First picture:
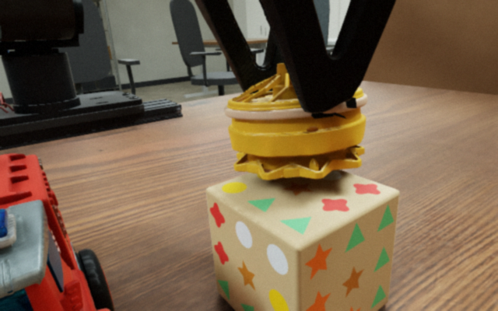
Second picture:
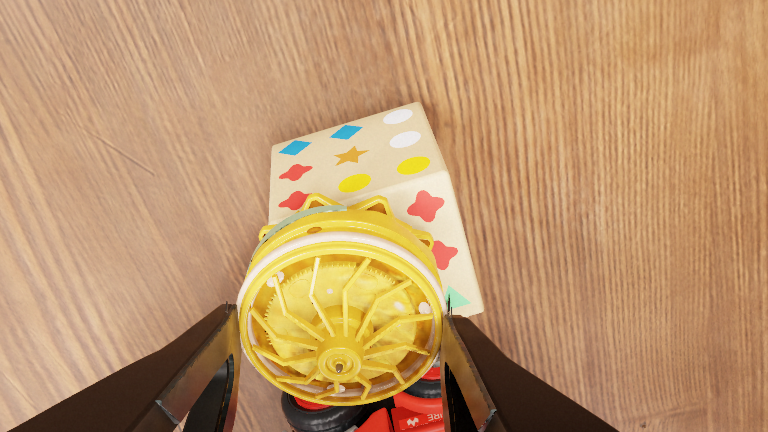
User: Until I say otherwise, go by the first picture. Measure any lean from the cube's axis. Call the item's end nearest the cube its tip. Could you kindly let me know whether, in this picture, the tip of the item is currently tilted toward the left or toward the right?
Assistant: The tip is tilted toward the right.

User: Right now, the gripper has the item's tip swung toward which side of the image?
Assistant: Right

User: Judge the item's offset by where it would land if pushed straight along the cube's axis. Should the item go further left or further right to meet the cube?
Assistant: right

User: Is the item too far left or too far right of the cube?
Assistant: left

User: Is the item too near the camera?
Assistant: No

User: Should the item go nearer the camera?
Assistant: Yes

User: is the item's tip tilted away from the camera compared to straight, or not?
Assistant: no

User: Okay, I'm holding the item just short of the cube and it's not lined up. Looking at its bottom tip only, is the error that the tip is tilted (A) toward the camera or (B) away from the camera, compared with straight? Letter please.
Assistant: A
